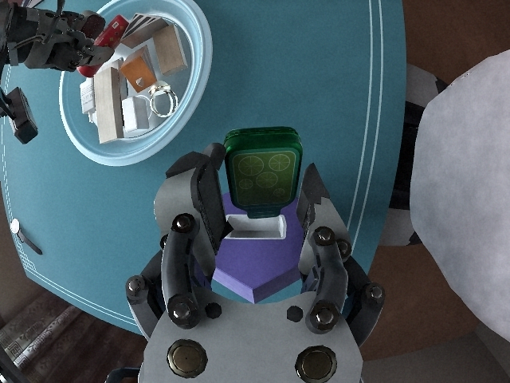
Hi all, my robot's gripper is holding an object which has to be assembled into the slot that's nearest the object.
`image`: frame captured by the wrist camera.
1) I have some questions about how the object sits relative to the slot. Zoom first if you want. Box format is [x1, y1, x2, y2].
[170, 110, 330, 270]
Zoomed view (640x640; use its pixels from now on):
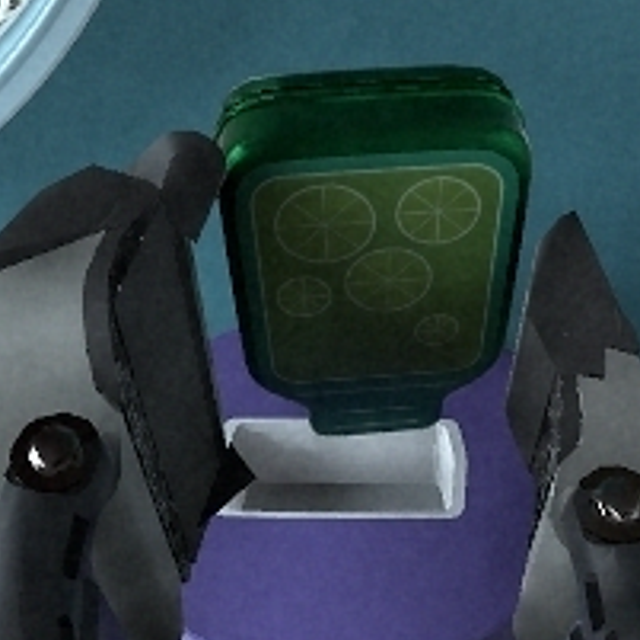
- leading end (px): [371, 400]
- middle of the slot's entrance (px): [338, 466]
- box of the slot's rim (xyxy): [220, 422, 456, 512]
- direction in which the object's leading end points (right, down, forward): [0.03, 0.66, 0.75]
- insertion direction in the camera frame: [0.03, 0.67, 0.74]
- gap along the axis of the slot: 22.0 mm
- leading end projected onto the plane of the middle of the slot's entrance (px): [372, 467]
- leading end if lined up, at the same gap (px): [334, 400]
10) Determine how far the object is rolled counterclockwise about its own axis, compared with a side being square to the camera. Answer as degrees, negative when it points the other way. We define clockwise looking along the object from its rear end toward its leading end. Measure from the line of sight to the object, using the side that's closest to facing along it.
5.5
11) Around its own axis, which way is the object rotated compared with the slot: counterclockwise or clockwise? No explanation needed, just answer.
counterclockwise
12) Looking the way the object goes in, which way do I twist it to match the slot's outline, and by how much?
Clockwise, 6.0°
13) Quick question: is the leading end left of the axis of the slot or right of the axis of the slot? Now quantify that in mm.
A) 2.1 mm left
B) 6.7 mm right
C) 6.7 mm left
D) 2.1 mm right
B
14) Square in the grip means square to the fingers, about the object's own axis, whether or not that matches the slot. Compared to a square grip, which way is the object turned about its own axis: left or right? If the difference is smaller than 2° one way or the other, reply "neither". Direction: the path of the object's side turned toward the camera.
right
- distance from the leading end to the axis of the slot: 6.7 mm
